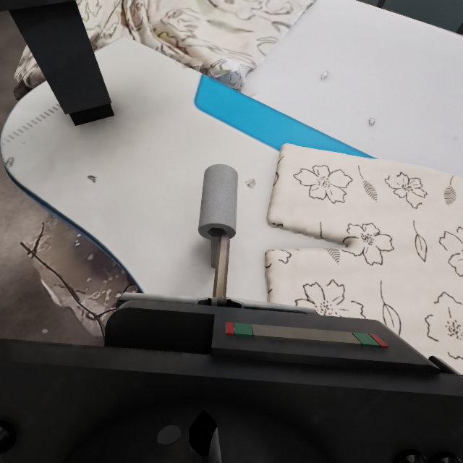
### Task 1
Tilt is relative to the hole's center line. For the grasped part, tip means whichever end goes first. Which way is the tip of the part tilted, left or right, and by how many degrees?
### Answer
Right, 2 degrees

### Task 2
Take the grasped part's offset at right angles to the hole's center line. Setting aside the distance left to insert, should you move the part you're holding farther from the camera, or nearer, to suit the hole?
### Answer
Nearer

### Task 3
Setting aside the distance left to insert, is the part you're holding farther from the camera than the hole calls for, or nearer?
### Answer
Farther

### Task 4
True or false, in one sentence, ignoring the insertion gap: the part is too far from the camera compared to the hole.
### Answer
True, it is too far from the camera.

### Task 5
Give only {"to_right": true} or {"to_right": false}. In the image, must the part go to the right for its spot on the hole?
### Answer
{"to_right": false}

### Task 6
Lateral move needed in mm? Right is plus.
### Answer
-4.4 mm

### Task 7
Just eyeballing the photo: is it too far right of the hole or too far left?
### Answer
It's too far right.
